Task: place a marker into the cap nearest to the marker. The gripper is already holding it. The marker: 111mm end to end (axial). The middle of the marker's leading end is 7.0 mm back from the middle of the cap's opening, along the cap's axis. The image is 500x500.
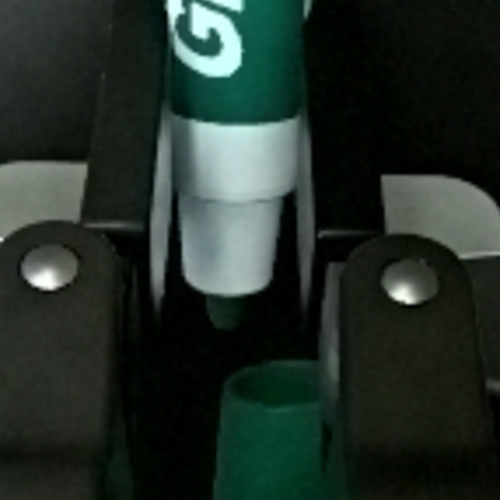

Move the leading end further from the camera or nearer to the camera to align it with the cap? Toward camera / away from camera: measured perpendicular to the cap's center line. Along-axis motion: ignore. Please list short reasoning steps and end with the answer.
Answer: Leading end at (226, 325), cap at (286, 382)
Gap along the axis ≈ 7.0 mm
Pushed straight in, it lands at (228, 373)
Its miss has a component of 11.3 px further from the camera
Scale that way ≈ 3.04 px/mm
Offset = 11.3 / 3.04 = 3.7 mm
Answer: Nearer
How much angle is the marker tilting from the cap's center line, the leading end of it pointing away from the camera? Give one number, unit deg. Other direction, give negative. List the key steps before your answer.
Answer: If it were straight, the marker would be seen about 69° from end-on
It's seen about 61° from end-on
Its tail end leans 69 - 61 = 8° nearer to the camera, so its leading end points further from the camera
Answer: 8
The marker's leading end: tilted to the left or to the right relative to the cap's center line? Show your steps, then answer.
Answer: Leading end at (226, 325)
30 mm back along its center line: (233, 108)
If it were straight, that would be at (215, 100)
The difference has a component of 18.3 px to the right
At about 8.2 px/mm, that's 18.3 / 8.2 = 2.2 mm
Its tail end leans asin(2.2 / 30) = 4° that way, so its leading end points to the left
Answer: Left
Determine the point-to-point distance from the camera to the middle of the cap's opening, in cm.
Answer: 13.8 cm
